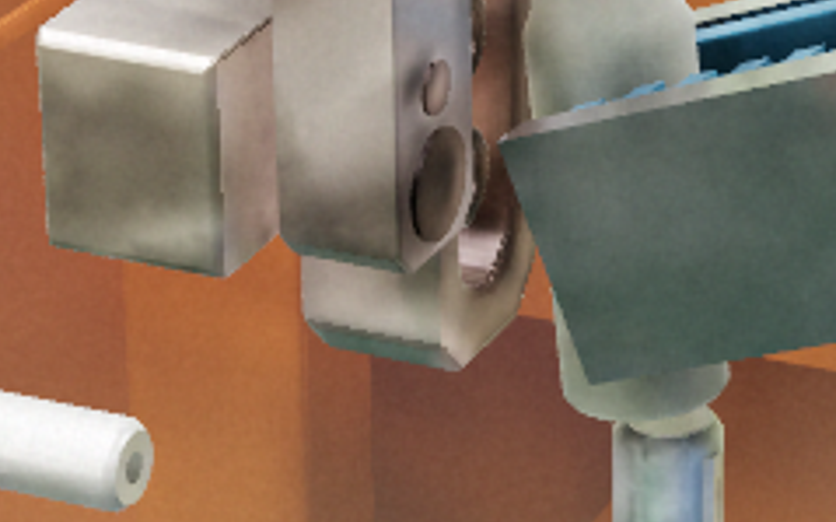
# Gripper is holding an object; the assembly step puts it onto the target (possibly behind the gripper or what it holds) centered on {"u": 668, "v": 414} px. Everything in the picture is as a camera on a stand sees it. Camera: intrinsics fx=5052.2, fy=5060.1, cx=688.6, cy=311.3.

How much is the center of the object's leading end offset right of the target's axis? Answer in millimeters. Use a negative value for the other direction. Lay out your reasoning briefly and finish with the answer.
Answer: Lower end at [646, 389], target at [668, 414]
Gap along the axis ≈ 3.1 mm
Pushed straight on, it lands at [646, 431]
Its miss has a component of 21.6 px left
Scale that way ≈ 15.09 px/mm
Offset = 21.6 / 15.09 = 1.4 mm
Answer: -1.4

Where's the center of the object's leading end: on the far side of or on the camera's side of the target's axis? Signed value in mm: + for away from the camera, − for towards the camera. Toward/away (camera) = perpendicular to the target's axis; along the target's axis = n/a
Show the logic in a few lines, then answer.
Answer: Lower end at [646, 389], target at [668, 414]
Gap along the axis ≈ 3.1 mm
Pushed straight on, it lands at [646, 431]
Its miss has a component of 17.3 px towards the camera
Scale that way ≈ 6.92 px/mm
Offset = 17.3 / 6.92 = 2.5 mm
Answer: -2.5

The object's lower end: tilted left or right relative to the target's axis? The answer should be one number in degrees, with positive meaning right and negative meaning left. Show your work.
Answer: Lower end at [646, 389]
20 mm back along its center line: [616, 105]
If it were straight, that would be at [646, 110]
The difference has a component of 30.2 px left
At about 15.59 px/mm, that's 30.2 / 15.59 = 1.9 mm
Its top leans asin(1.9 / 20) = 5° that way, so its lower end points right
Answer: 5

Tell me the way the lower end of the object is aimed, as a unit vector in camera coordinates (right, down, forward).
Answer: [0.09, 0.92, 0.39]

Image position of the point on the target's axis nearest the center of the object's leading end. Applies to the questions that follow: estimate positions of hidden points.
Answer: [668, 372]
